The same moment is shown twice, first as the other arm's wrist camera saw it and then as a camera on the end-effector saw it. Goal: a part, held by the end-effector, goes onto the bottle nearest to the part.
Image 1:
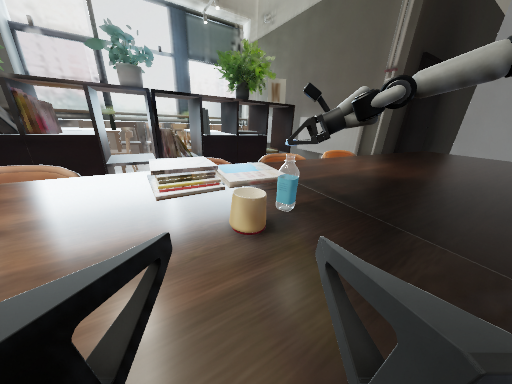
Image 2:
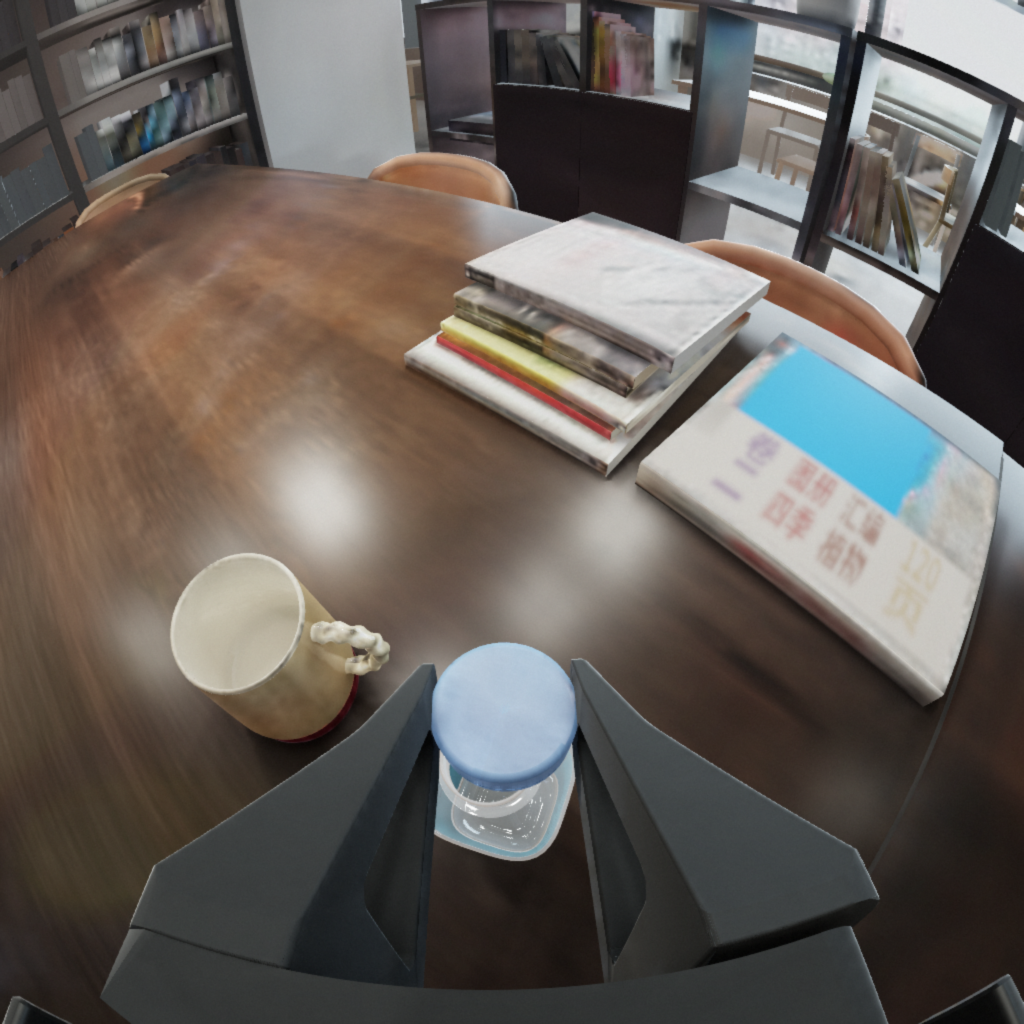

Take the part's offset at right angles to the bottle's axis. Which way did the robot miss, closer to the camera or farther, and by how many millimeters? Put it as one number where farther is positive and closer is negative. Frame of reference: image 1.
+6.4 mm
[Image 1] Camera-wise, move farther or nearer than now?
Nearer
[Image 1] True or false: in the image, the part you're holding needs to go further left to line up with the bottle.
False
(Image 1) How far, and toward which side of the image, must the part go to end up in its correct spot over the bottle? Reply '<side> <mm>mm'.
right 2.1mm
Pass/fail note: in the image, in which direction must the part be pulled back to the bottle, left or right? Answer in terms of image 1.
Right
